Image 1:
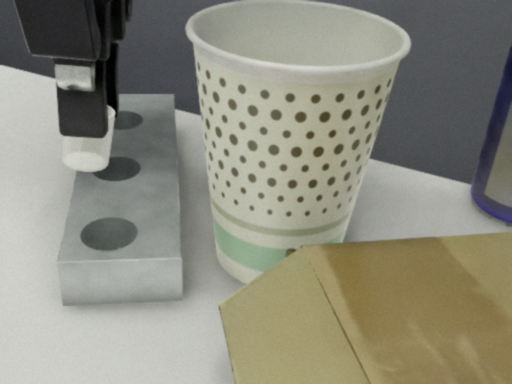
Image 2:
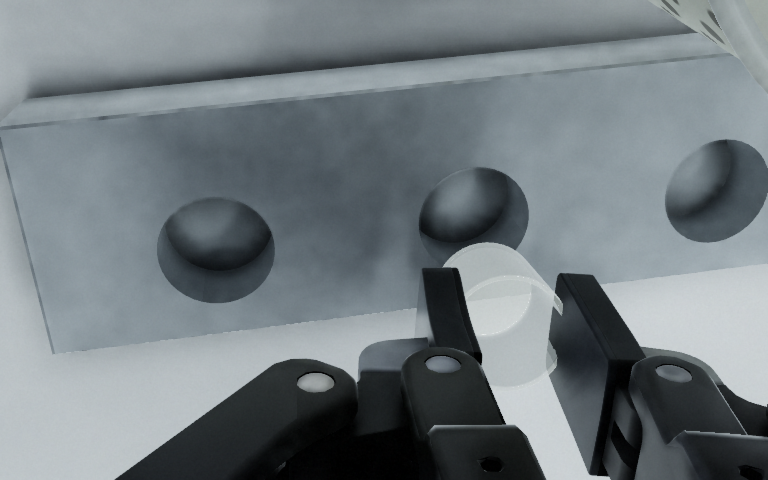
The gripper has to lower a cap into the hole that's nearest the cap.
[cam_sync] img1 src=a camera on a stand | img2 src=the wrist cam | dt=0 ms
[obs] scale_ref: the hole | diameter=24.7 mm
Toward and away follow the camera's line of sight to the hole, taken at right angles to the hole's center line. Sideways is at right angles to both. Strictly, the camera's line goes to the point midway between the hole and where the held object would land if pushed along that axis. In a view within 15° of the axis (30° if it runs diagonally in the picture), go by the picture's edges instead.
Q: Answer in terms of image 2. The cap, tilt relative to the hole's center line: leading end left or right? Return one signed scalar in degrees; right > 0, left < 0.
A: 0
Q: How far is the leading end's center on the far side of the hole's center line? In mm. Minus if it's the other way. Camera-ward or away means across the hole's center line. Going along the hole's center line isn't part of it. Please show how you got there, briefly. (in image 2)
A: Image 2: leading end at (484, 290), hole at (474, 220)
Image 1: leading end at (85, 162), hole at (116, 168)
Let g be the gap along the axis, d the offset away from image 2's camera, and s the offset to the right in image 2
s ≈ -5.9 mm
In image 2 it looks 14.3 mm out along the axis: 0.43 g + 0.9 d + 0.03 s = 14.3
In image 1 it looks 4.0 mm out along the axis: 0.86 g - 0.18 d - 0.47 s = 4.0
Solving: g = 4.4 mm, d = 14.0 mm
Final answer: +14.0
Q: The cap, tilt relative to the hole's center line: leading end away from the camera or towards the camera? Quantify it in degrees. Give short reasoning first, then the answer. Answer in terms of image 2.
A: Leading end at (484, 290)
20 mm back along its center line: (500, 319)
If it were straight, that would be at (509, 333)
The difference has a component of 15.5 px towards the camera
At about 4.27 px/mm, that's 15.5 / 4.27 = 3.6 mm
Its rear end leans asin(3.6 / 20) = 10° that way, so its leading end points away from the camera
Final answer: 10° away
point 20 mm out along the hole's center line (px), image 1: (114, 134)
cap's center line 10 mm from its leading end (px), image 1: (87, 144)
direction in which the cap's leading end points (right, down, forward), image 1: [-0.20, 0.88, 0.44]
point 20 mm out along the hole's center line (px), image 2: (497, 257)
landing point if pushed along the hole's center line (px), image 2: (480, 282)
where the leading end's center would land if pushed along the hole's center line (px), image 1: (86, 170)
